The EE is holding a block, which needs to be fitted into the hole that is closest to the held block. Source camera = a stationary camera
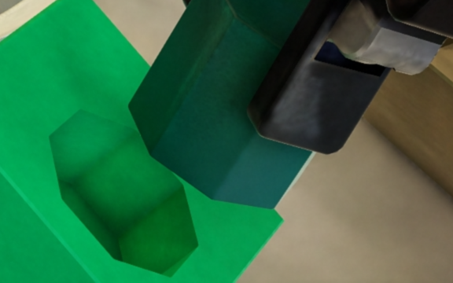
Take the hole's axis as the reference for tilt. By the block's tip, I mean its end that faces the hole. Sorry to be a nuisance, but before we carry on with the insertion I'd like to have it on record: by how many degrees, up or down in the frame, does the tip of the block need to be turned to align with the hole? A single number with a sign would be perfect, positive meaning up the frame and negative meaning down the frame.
+16°
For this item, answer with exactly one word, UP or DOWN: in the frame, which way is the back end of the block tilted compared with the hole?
UP
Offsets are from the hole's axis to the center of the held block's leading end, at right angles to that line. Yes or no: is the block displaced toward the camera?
No
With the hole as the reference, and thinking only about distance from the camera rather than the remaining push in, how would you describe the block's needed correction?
Closer to the camera
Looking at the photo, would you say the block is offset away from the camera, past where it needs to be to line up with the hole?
Yes
